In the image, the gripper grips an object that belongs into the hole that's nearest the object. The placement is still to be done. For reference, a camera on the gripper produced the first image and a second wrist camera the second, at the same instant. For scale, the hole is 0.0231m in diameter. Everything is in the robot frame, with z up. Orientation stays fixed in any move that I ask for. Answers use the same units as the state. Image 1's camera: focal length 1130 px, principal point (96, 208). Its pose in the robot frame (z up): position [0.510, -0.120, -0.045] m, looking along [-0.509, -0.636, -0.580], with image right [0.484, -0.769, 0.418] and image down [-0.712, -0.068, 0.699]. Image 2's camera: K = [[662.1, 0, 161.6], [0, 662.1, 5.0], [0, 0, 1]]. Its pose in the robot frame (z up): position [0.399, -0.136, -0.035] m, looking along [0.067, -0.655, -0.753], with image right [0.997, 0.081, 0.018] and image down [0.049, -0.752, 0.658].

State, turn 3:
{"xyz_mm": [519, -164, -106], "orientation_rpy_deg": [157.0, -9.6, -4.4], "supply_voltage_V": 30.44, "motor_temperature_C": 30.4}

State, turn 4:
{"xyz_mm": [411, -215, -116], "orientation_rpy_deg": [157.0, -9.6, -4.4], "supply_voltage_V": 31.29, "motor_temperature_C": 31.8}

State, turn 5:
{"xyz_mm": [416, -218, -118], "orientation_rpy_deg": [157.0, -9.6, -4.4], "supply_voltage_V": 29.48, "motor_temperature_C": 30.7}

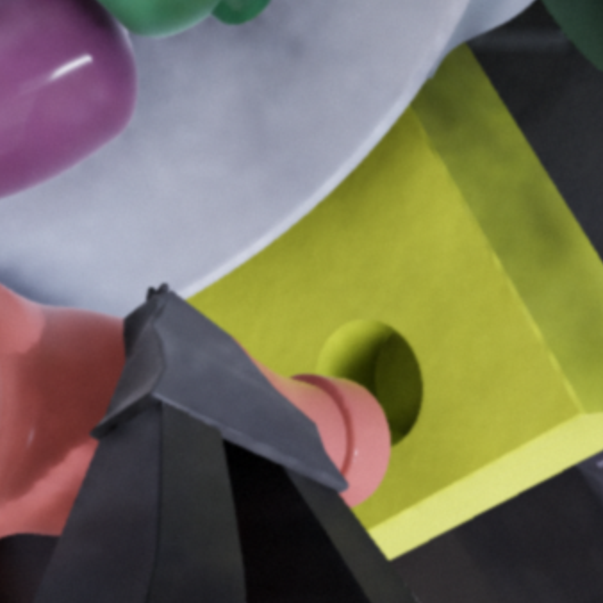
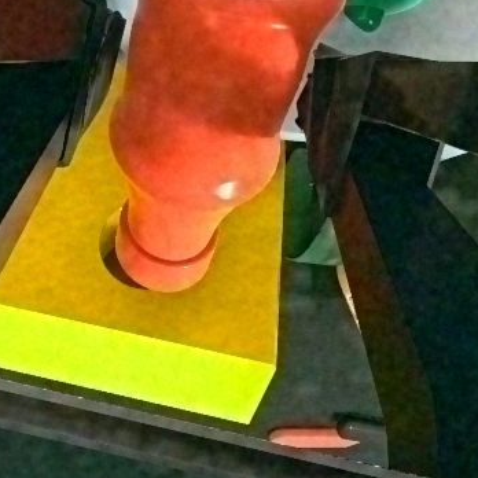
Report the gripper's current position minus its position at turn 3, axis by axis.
[-103, -54, -12]

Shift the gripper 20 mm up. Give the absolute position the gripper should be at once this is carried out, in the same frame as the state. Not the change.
[416, -218, -98]

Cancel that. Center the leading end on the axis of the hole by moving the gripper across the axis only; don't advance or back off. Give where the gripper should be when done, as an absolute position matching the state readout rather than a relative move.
[414, -218, -131]
